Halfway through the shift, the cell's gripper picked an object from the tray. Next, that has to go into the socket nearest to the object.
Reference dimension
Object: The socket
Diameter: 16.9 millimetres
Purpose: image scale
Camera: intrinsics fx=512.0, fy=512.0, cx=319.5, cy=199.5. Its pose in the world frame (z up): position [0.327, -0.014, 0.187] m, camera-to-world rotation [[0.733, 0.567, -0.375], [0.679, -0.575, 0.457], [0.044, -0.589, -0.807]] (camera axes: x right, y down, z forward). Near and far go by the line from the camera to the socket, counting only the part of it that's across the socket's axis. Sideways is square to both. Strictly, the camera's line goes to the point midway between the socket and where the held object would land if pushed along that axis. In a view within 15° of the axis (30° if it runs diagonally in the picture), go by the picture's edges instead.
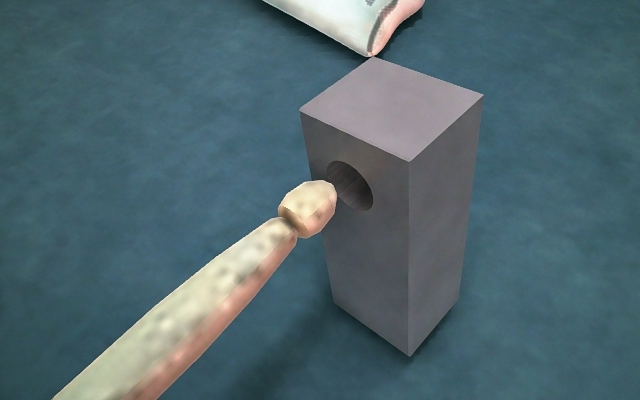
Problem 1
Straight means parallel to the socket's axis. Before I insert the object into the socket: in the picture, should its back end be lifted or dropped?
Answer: Lifted
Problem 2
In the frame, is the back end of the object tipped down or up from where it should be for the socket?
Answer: down
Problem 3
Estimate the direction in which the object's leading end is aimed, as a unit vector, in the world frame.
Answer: [-0.02, 1.00, 0.08]
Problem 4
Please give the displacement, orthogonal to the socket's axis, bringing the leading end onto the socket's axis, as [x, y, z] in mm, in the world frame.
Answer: [5.1, 0.0, 3.3]
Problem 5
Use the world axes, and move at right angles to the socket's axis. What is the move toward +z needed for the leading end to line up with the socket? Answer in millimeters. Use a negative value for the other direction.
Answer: 3.3
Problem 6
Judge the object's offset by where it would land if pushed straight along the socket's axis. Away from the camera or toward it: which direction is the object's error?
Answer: Away from the camera.
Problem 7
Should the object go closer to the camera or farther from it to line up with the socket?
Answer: Closer
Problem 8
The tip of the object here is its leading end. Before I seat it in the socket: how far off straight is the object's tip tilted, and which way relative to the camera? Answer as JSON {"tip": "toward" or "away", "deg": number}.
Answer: {"tip": "toward", "deg": 4}
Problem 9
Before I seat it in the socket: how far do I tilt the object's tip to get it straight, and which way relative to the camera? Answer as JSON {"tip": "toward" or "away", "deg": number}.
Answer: {"tip": "away", "deg": 4}
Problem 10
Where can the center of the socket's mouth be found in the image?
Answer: (349, 186)
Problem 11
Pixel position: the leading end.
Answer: (331, 186)
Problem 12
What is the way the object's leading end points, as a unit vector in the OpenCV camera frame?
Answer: [0.67, -0.63, 0.40]
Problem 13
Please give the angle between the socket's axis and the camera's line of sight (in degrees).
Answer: 59
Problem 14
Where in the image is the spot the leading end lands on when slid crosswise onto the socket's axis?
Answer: (346, 189)
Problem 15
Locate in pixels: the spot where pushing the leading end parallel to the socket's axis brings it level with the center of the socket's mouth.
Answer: (334, 183)
